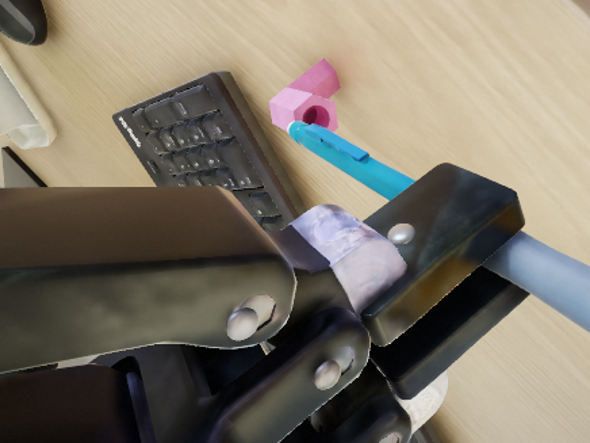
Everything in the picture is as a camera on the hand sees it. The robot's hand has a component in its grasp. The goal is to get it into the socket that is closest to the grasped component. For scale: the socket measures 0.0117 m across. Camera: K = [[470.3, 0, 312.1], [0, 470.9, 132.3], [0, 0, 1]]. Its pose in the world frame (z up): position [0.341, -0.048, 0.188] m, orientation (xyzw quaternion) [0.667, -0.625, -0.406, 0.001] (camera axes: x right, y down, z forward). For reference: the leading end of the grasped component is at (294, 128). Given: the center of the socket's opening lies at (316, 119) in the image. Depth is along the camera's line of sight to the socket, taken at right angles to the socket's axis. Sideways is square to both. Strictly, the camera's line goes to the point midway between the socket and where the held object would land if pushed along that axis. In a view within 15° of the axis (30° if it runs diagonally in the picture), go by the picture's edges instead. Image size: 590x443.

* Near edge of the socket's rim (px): (303, 114)
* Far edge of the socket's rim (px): (328, 125)
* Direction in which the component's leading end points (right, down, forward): [-0.43, -0.23, 0.87]
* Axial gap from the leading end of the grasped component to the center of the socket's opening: 1.2 mm
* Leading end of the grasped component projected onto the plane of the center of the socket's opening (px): (293, 128)
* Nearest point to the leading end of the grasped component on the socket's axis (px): (317, 120)

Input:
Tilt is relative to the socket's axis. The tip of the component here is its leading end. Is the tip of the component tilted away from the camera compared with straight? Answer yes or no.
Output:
no

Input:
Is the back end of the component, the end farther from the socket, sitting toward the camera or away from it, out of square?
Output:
Away from it

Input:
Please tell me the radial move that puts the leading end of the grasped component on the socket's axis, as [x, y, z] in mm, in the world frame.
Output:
[0.4, -5.5, -8.6]

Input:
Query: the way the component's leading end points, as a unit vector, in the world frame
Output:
[-0.23, 0.85, -0.47]

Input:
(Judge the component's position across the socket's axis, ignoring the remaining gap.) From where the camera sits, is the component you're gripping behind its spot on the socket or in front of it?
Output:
In front

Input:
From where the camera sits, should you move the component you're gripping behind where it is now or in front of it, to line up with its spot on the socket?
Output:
Behind

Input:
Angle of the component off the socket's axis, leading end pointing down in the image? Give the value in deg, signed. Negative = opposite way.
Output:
-2

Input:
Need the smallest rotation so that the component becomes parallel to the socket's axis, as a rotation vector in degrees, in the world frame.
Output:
[-4, 2, 6]
